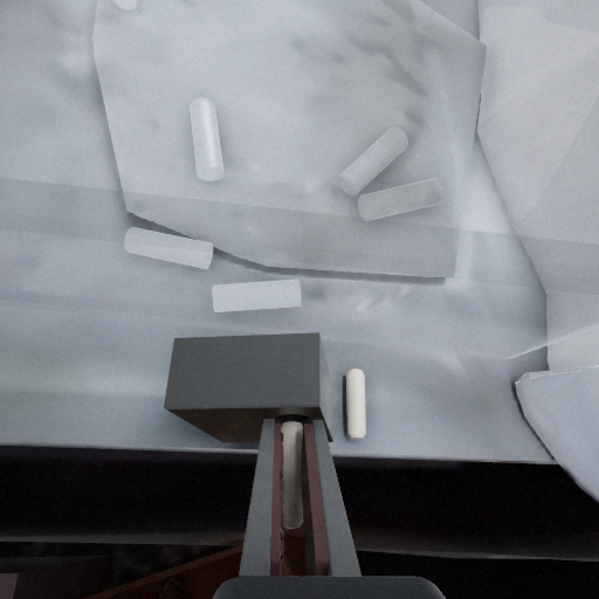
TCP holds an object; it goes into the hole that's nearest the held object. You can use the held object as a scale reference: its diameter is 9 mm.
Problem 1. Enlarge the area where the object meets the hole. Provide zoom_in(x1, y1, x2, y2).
zoom_in(250, 400, 390, 540)
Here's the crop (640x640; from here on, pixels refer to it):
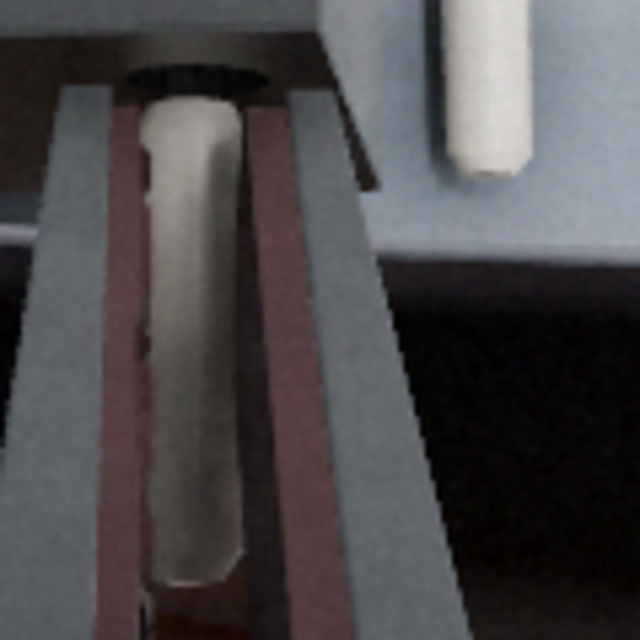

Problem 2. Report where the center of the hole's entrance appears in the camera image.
[197, 80]

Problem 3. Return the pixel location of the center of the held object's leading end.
[190, 101]

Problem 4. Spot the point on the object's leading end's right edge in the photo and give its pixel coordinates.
[242, 101]

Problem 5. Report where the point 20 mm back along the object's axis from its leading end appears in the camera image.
[186, 382]

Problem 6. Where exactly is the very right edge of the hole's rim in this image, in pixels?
[270, 81]

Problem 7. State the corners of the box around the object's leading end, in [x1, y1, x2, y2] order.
[139, 89, 241, 112]

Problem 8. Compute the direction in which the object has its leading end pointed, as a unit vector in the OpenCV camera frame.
[0.01, -0.89, 0.46]

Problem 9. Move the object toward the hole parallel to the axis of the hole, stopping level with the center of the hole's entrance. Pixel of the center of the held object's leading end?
[191, 85]
